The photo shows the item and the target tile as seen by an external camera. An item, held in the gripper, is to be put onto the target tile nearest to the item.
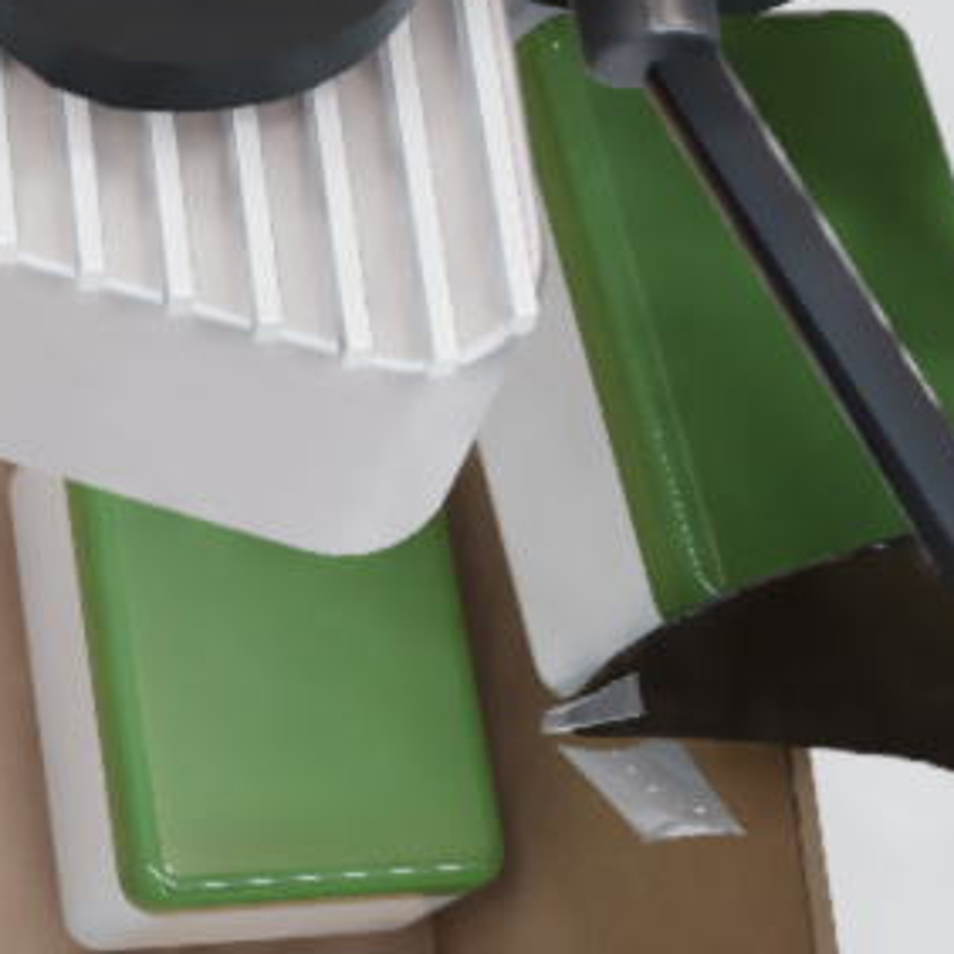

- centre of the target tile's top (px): [293, 628]
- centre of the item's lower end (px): [641, 399]
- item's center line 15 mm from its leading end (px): [760, 327]
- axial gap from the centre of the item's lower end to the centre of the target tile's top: 0.0452 m

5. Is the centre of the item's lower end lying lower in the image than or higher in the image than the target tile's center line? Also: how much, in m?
higher, 0.0051 m

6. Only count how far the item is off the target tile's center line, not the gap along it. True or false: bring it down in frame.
True

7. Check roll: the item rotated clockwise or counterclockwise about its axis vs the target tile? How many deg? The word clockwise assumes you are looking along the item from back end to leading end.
counterclockwise, 6 degrees

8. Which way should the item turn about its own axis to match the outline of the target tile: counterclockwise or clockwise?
clockwise

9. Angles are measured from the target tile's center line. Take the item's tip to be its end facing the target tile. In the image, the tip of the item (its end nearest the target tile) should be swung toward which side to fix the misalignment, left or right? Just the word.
right

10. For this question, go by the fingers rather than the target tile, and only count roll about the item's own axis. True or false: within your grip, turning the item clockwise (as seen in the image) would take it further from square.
False

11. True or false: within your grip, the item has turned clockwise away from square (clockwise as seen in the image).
False
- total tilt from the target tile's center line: 7 degrees
